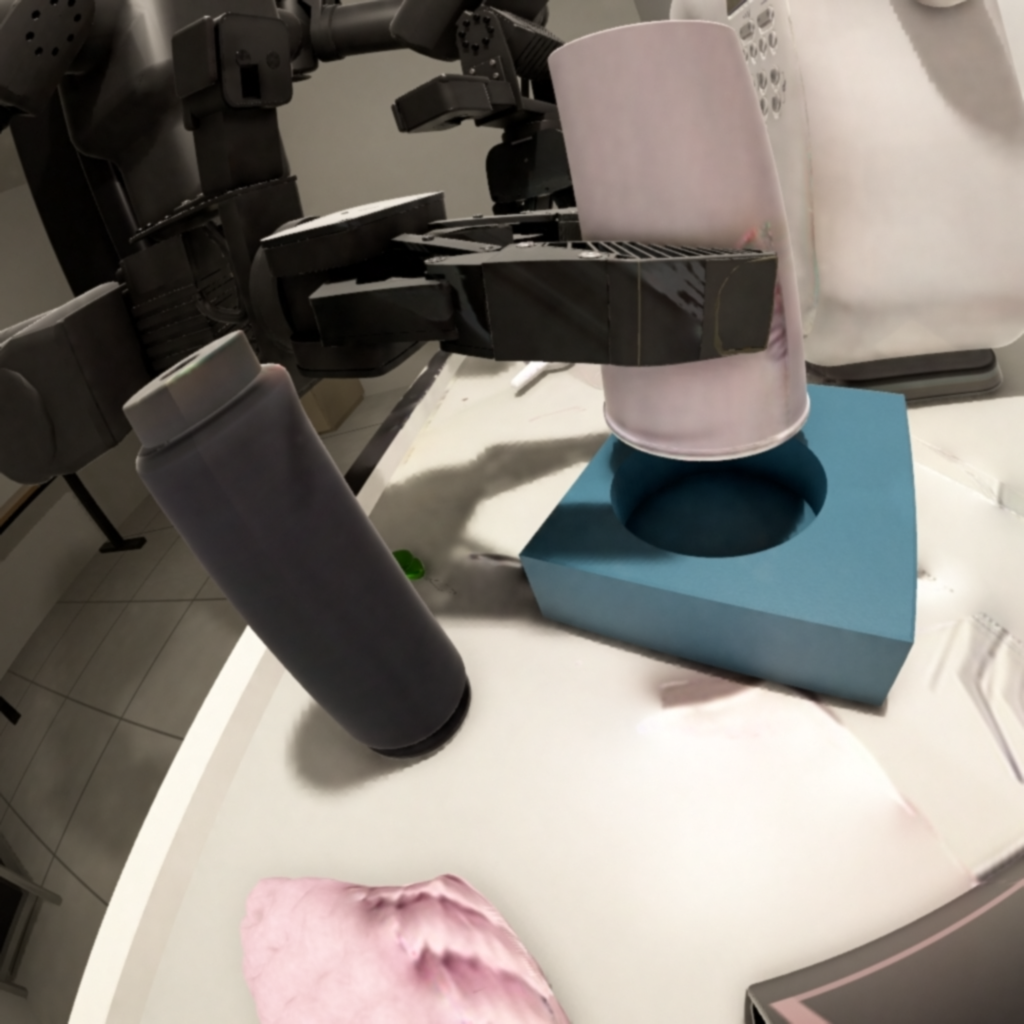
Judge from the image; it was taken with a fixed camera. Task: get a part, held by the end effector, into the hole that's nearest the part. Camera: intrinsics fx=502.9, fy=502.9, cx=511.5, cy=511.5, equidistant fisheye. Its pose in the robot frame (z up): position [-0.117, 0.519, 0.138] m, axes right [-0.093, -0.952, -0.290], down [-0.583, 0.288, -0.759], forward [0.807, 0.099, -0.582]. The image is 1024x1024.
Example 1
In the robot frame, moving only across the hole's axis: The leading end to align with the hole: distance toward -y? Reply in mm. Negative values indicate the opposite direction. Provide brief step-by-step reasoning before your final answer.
Move to the right ≈ 1.9 mm, along [-0.38, -0.93, 0.00]
Move further from the camera ≈ -19.8 mm, along [0.93, -0.38, 0.00]
y: 1.9 × -0.93 + -19.8 × -0.38 = 5.8 mm
Answer: -5.8
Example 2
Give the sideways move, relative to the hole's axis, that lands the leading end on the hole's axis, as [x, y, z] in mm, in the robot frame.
[-19.0, 5.7, 0.0]
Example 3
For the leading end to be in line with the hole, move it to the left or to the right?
right
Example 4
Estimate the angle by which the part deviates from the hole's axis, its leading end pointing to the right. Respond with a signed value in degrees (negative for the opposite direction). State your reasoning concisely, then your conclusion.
Leading end at [706, 403]
50 mm back along its center line: [691, 263]
If it were straight, that would be at [686, 264]
The difference has a component of 4.7 px to the right
At about 3.17 px/mm, that's 4.7 / 3.17 = 1.5 mm
Its top leans asin(1.5 / 50) = 2° that way, so its leading end points to the left
Answer: -2
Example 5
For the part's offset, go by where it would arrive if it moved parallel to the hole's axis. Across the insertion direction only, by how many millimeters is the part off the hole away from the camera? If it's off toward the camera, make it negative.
+19.8 mm
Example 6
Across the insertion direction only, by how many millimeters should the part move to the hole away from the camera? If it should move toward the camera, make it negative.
-19.8 mm
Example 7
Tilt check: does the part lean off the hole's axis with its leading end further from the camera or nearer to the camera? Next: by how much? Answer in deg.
0°
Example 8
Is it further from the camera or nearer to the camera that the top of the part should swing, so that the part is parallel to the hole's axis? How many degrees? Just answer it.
0°
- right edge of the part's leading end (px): [807, 399]
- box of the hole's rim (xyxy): [610, 422, 827, 557]
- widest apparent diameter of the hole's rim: 217 px
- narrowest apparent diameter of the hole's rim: 135 px
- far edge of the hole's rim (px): [713, 421]
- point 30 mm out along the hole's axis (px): [712, 400]
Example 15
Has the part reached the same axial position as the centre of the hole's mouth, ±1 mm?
no
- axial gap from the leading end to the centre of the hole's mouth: 18.5 mm
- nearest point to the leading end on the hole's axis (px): [715, 432]
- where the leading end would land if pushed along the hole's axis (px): [710, 446]
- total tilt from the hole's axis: 2°
